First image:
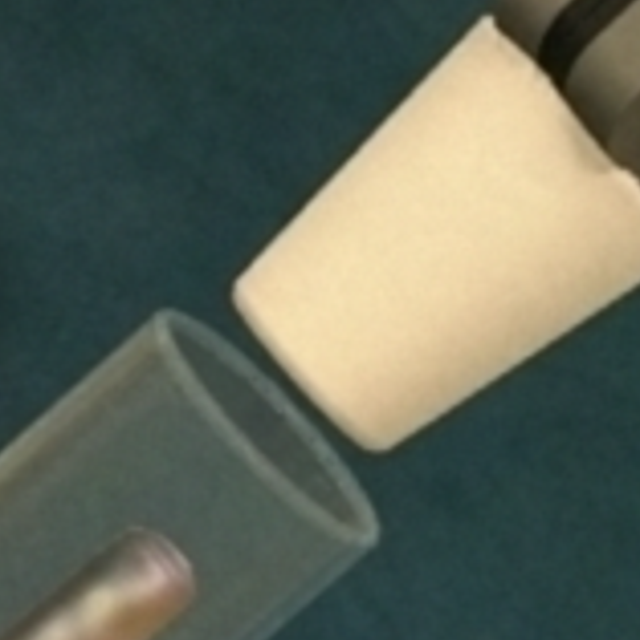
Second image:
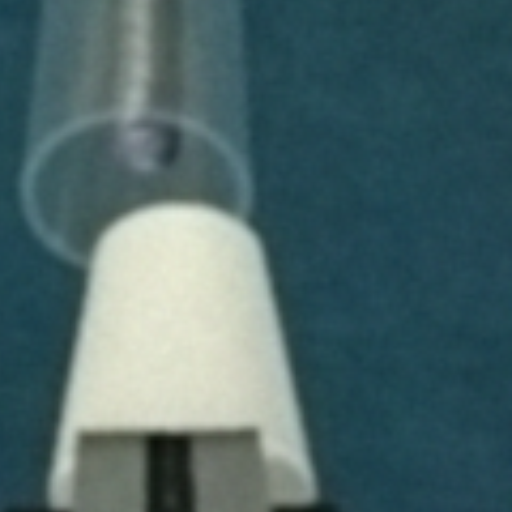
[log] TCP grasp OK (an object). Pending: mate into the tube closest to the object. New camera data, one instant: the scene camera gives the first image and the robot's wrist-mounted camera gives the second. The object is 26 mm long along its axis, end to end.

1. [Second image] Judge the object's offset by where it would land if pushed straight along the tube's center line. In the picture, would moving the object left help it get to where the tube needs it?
Yes
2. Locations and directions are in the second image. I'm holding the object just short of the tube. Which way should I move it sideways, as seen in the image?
Left.
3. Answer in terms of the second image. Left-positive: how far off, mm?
-3.8 mm
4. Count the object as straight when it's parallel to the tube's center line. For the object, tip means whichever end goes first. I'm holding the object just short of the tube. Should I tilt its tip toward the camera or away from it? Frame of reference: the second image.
Away from the camera.
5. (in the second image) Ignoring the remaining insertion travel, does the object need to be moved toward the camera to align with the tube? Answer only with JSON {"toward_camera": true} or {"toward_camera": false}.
{"toward_camera": true}
